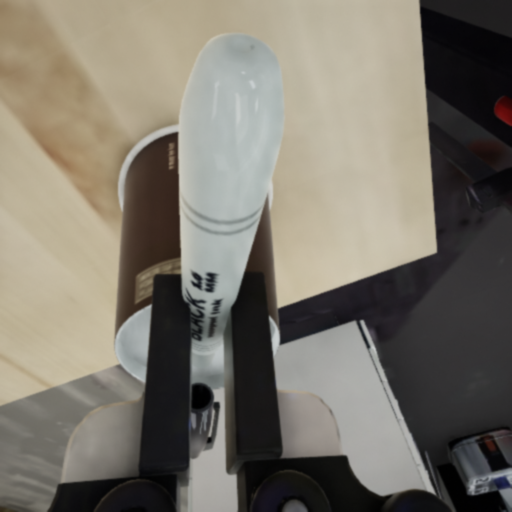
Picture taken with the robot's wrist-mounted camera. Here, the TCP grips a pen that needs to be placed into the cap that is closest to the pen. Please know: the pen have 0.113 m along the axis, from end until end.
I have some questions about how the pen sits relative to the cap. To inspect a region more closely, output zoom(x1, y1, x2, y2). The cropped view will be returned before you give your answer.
zoom(100, 260, 280, 440)
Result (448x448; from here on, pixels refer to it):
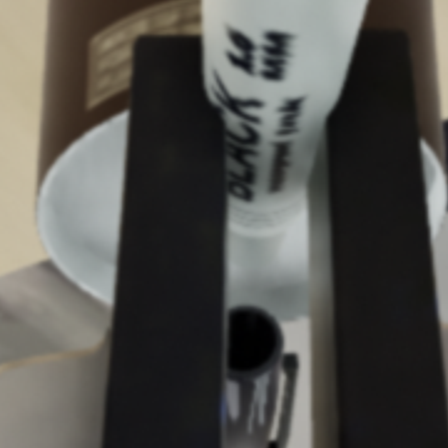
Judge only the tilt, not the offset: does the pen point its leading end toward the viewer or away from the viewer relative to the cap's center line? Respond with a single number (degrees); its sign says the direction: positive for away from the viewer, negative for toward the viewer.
23
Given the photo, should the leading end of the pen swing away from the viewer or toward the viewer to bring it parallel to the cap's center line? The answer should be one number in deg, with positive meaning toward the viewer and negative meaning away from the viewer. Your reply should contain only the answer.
23
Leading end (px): (252,236)
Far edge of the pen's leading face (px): (255,204)
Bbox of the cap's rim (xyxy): [211, 310, 276, 371]
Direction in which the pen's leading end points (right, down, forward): [-0.16, 0.46, 0.88]
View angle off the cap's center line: 30 deg
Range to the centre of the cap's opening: 15.9 cm
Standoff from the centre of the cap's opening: 27.5 mm
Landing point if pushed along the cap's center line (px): (244,339)
